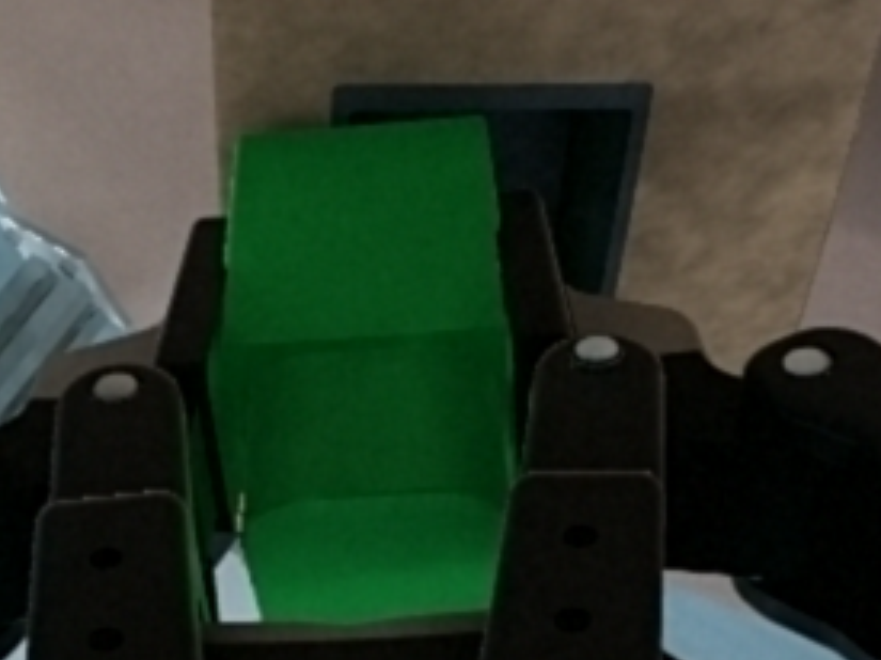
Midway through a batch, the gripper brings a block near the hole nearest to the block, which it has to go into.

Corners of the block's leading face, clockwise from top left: (235, 132), (484, 113), (498, 433), (294, 447)
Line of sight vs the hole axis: 46 degrees
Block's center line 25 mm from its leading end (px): (384, 438)

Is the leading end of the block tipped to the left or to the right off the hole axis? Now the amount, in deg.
Right, 1 degree
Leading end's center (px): (379, 300)

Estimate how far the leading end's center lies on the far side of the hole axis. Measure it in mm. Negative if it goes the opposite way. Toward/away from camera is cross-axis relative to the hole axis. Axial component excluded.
-3

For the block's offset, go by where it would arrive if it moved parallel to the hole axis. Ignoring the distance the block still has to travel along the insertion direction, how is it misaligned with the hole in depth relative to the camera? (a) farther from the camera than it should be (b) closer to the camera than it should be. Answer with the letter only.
b

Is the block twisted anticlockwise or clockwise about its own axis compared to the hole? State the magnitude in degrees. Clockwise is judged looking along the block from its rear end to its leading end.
Anticlockwise, 6 degrees

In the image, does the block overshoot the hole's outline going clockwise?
No.
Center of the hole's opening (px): (473, 298)
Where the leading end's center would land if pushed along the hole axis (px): (379, 292)
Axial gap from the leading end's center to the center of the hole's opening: 2 mm
